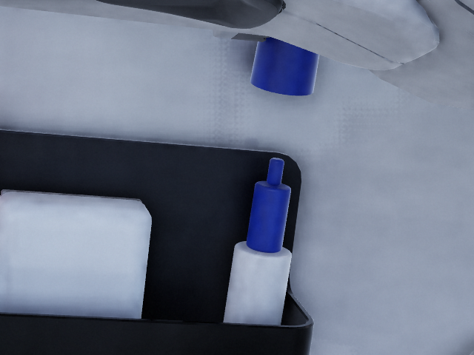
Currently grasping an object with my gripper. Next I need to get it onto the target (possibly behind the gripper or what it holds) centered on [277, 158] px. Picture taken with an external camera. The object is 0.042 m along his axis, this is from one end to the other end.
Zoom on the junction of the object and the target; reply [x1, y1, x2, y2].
[180, 10, 380, 210]
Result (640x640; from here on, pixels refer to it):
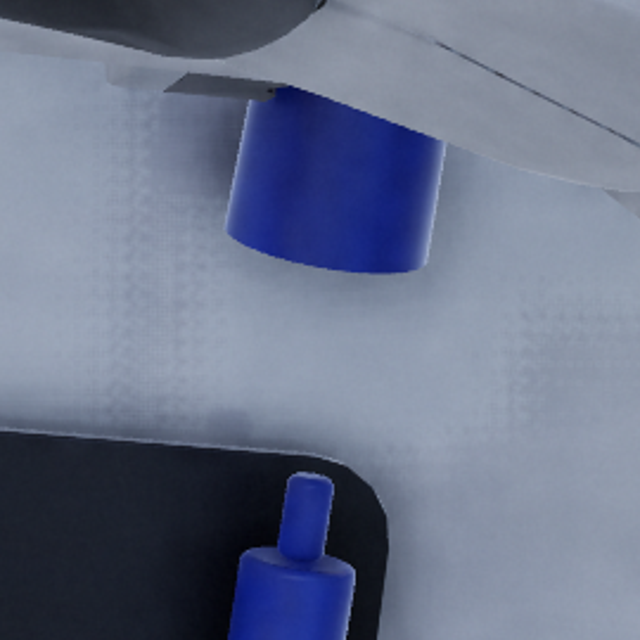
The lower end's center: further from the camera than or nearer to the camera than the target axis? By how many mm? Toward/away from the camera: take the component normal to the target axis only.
0 mm
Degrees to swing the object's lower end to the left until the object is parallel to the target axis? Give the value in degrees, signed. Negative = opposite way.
-3
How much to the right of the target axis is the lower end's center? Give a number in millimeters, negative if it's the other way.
-2
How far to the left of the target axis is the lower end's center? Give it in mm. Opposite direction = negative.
2
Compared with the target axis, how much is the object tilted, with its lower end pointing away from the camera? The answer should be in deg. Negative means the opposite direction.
8
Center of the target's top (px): [311, 475]
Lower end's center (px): [325, 242]
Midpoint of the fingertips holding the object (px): [351, 29]
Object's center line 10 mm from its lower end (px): [344, 137]
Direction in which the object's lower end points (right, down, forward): [-0.16, 0.93, 0.32]
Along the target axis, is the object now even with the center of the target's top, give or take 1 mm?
No
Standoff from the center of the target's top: 22 mm
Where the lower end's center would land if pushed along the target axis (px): [294, 474]
